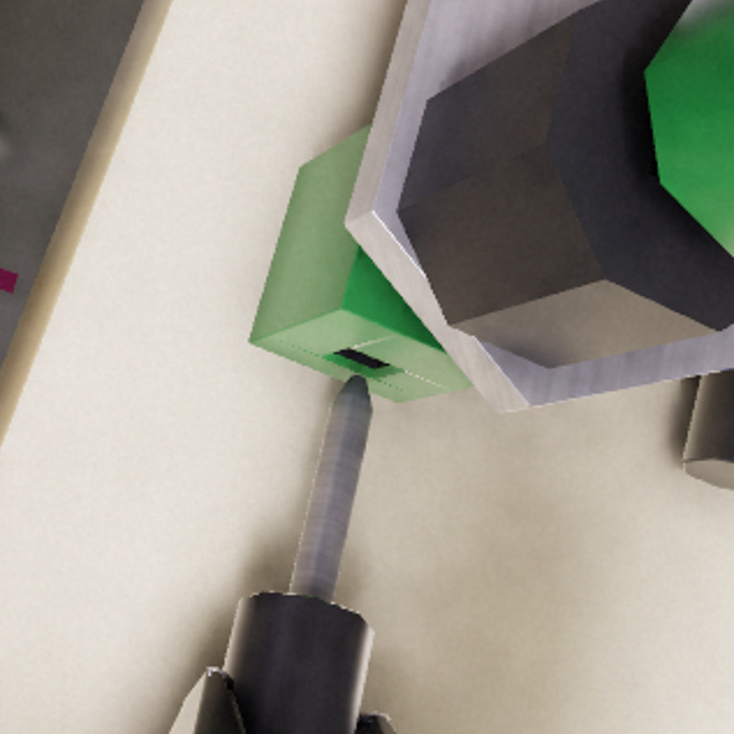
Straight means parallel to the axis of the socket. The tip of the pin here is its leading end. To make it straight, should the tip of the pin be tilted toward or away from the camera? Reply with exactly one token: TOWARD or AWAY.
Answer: TOWARD

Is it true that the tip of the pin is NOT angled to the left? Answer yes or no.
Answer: no
